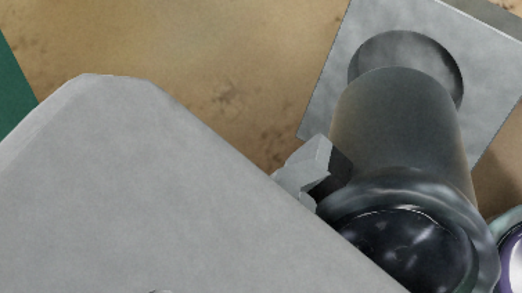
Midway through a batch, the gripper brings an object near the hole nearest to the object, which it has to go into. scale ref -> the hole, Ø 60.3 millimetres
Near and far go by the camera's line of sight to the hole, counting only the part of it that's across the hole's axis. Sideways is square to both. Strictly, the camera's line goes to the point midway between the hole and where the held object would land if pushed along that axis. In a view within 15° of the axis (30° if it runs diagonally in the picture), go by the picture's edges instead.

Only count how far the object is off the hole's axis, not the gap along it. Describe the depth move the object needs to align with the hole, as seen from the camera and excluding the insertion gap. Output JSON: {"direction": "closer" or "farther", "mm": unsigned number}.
{"direction": "closer", "mm": 9.3}
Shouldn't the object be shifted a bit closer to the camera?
Yes
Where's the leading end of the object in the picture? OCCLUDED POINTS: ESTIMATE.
[395, 119]
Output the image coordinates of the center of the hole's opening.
[403, 86]
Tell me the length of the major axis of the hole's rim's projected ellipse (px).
119 px
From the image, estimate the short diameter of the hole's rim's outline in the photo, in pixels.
105 px
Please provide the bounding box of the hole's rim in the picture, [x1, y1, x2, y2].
[347, 30, 463, 137]
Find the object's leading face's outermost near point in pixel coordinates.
[417, 68]
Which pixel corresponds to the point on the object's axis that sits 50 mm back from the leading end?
[394, 181]
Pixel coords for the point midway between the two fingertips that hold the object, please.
[393, 220]
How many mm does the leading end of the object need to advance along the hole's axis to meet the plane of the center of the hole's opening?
17.0 mm
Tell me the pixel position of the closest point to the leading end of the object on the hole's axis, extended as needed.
[396, 101]
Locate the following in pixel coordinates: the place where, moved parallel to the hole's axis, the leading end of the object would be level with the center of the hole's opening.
[402, 103]
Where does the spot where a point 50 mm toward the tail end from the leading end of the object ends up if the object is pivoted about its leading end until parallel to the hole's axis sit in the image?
[368, 179]
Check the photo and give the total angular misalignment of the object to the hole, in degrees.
12.4°
